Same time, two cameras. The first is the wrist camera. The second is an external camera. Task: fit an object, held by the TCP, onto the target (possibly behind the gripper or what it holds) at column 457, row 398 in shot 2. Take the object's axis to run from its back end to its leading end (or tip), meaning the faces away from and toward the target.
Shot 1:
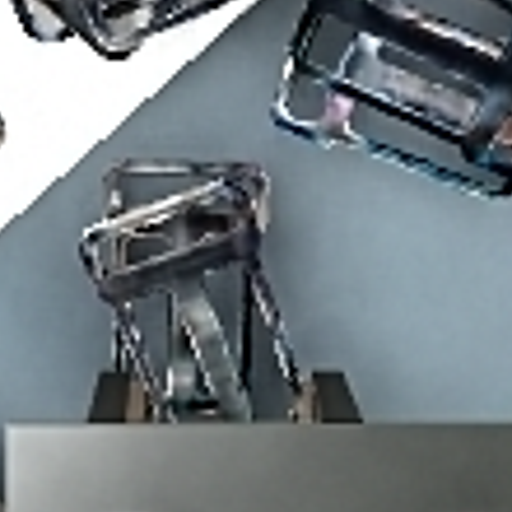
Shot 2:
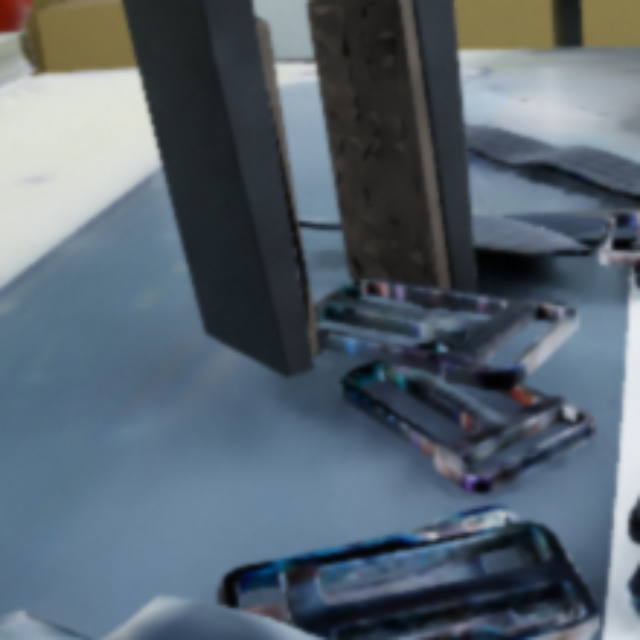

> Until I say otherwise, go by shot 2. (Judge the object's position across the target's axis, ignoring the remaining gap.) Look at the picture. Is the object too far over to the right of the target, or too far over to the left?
left
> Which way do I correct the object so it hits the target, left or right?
right
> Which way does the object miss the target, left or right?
left
